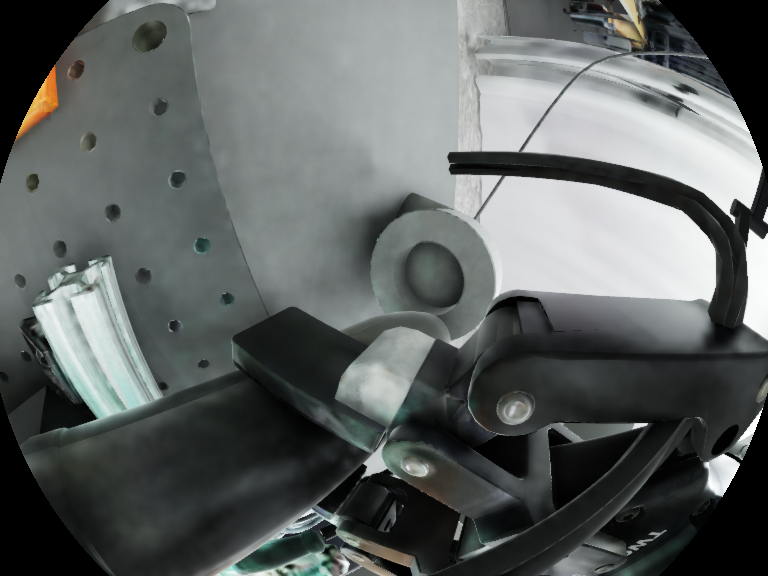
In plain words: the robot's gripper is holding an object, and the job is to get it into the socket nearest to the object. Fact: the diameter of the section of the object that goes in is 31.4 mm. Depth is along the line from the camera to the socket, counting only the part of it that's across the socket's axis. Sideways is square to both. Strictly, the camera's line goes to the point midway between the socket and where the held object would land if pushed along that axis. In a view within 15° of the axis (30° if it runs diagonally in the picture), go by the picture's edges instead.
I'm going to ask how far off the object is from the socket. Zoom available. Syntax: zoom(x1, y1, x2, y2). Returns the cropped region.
zoom(210, 170, 600, 560)
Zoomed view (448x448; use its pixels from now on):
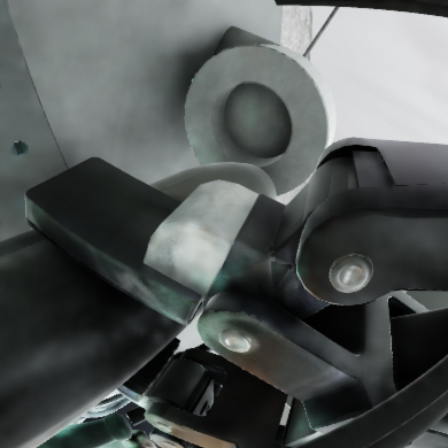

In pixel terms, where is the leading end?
[249, 191]

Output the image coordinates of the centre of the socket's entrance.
[249, 125]

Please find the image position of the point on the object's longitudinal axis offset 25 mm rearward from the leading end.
[220, 213]

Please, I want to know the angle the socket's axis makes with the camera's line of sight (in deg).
28

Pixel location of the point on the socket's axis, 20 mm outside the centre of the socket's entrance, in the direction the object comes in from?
[227, 138]

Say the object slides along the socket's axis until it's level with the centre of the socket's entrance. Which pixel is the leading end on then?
[255, 186]

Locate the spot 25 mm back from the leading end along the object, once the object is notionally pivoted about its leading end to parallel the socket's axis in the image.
[221, 219]

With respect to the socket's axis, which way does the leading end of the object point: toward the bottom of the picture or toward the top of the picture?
Down

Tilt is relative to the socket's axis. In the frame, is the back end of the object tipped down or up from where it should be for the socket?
up

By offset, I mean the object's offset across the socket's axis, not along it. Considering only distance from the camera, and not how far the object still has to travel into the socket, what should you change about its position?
Move it closer to the camera

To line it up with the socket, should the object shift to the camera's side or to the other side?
the camera's side

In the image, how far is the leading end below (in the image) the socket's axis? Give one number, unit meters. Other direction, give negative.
0.022

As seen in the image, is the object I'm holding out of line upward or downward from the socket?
downward
